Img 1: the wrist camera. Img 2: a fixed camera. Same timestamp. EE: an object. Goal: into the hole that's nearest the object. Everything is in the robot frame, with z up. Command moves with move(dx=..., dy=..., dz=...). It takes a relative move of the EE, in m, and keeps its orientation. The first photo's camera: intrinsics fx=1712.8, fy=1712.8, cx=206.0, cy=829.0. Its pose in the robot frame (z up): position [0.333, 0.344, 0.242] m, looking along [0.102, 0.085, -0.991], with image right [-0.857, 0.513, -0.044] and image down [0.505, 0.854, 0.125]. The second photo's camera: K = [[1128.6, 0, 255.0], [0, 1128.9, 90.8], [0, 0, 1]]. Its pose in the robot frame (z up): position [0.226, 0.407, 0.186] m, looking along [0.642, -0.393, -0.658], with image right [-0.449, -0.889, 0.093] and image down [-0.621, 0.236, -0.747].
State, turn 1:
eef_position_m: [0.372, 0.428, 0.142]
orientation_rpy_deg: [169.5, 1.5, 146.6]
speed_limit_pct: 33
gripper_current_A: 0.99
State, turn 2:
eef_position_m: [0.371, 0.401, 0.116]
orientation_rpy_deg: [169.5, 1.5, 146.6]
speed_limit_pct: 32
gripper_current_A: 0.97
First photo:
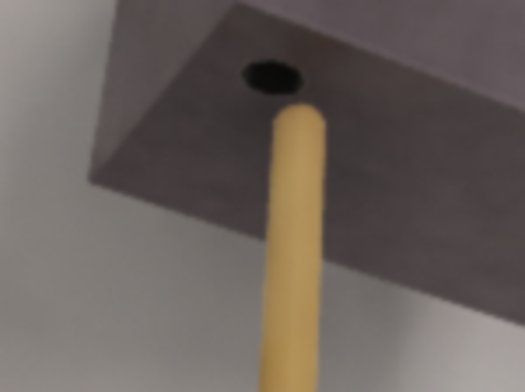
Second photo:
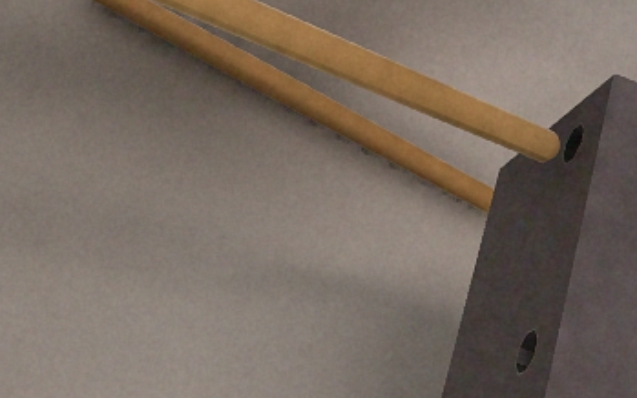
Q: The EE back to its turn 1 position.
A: move(dx=0.001, dy=0.027, dz=0.026)
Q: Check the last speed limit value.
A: 32%
